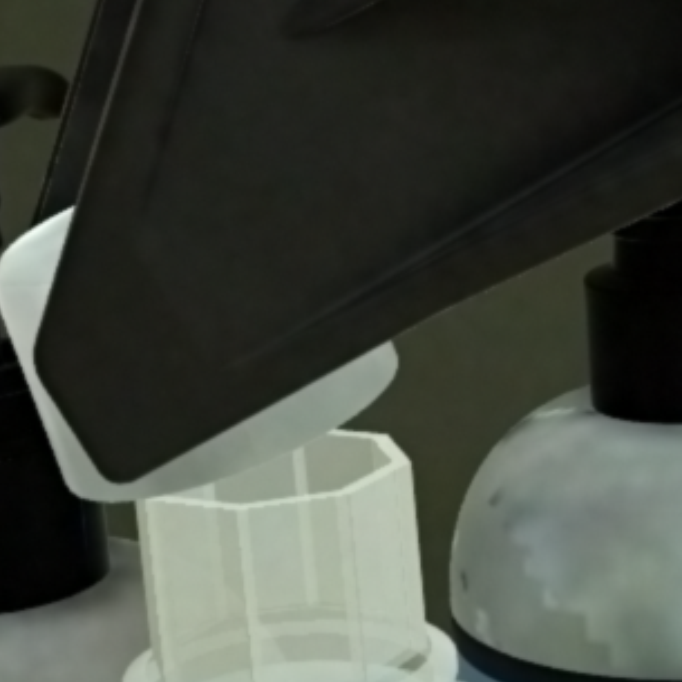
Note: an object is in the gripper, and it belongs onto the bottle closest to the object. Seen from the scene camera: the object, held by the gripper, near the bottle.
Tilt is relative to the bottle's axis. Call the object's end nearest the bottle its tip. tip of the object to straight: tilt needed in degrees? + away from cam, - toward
-2°
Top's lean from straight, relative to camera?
2° toward the camera.
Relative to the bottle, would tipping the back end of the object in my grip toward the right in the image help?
Yes
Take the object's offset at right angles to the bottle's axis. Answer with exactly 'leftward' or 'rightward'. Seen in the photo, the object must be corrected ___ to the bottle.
rightward
